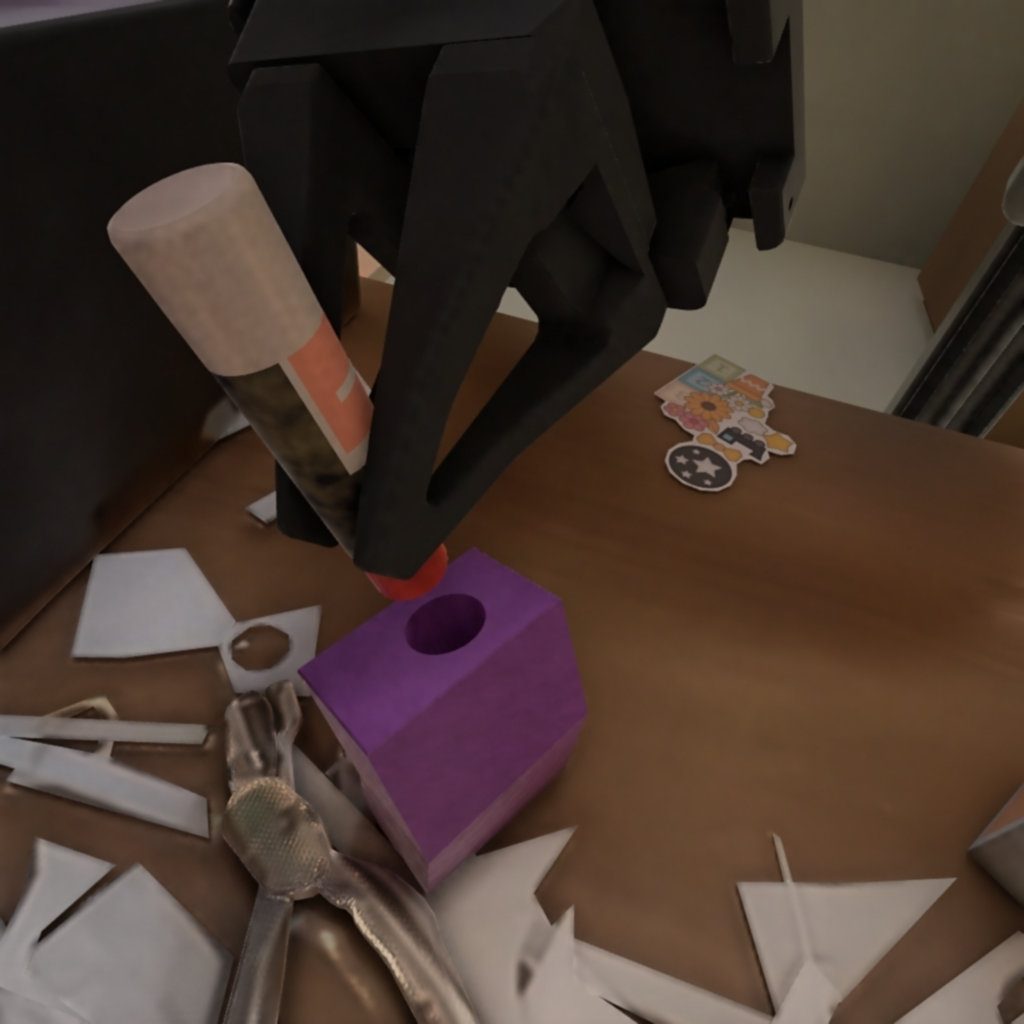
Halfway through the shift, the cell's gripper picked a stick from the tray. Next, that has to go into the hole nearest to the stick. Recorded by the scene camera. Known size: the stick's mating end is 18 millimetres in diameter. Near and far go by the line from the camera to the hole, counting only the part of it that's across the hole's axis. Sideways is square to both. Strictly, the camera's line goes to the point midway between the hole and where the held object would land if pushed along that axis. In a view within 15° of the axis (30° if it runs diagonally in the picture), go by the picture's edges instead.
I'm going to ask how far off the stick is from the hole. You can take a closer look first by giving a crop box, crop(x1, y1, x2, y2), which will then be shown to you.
crop(100, 250, 620, 770)
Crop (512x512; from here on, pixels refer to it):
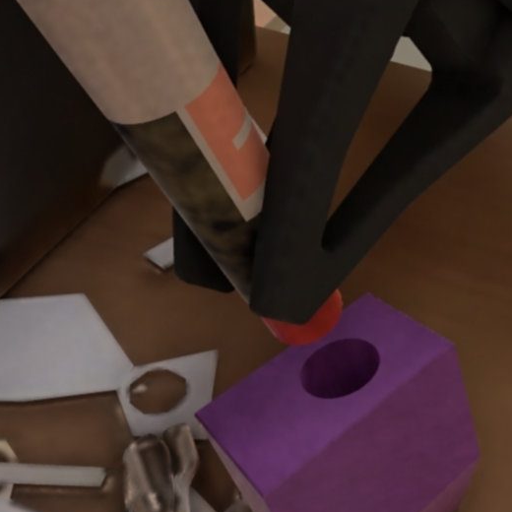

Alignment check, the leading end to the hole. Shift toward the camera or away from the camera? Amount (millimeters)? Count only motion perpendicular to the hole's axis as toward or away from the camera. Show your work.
Leading end at (307, 314), hole at (339, 367)
Gap along the axis ≈ 13.9 mm
Pushed straight in, it lands at (325, 358)
Its miss has a component of 13.0 px away from the camera
Scale that way ≈ 2.85 px/mm
Offset = 13.0 / 2.85 = 4.6 mm
Answer: 4.6 mm toward

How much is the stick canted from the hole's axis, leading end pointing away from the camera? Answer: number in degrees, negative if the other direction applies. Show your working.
If it were straight, the stick would be seen about 54° from end-on
It's seen about 40° from end-on
Its back end leans 54 - 40 = 14° toward the camera, so its leading end points away from the camera
Answer: 14

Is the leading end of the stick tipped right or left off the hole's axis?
Right

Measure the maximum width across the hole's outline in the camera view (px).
83

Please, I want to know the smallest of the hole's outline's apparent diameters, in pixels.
55

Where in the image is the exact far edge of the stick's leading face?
(296, 288)

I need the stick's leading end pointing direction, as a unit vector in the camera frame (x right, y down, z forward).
[0.23, 0.61, 0.76]

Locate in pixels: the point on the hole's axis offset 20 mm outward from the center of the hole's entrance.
(314, 299)

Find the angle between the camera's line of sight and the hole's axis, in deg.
49

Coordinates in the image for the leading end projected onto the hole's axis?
(322, 321)
